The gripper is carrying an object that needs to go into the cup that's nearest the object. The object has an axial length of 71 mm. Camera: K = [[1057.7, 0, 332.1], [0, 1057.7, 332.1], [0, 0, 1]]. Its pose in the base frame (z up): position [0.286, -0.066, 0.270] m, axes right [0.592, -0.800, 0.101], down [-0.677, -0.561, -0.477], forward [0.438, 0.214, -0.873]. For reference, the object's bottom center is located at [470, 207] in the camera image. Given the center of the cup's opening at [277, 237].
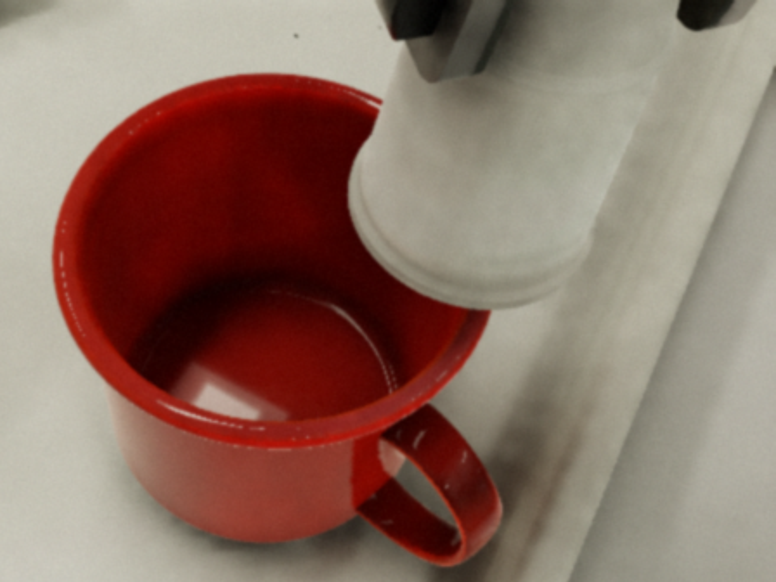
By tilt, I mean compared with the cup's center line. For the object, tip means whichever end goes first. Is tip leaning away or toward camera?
toward
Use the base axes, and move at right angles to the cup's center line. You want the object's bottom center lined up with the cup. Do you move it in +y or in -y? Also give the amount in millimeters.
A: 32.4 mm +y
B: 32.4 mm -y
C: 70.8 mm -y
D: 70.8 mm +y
A
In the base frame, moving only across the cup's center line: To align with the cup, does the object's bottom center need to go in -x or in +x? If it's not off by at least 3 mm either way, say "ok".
-x
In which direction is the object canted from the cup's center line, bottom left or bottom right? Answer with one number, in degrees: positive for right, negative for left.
-1
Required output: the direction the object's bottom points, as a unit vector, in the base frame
[-0.07, -0.01, -1.00]
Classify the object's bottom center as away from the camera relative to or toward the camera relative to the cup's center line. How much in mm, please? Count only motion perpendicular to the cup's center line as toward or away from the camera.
toward, 1.5 mm
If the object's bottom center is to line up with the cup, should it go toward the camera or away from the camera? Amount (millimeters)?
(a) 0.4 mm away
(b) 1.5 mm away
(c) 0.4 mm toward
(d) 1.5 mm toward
b
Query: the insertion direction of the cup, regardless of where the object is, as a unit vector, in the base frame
[0.00, 0.00, -1.00]
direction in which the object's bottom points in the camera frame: [-0.13, 0.53, 0.84]
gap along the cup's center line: 26.2 mm
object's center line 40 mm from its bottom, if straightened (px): [527, 52]
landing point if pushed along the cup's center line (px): [442, 281]
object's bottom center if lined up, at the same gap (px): [285, 158]
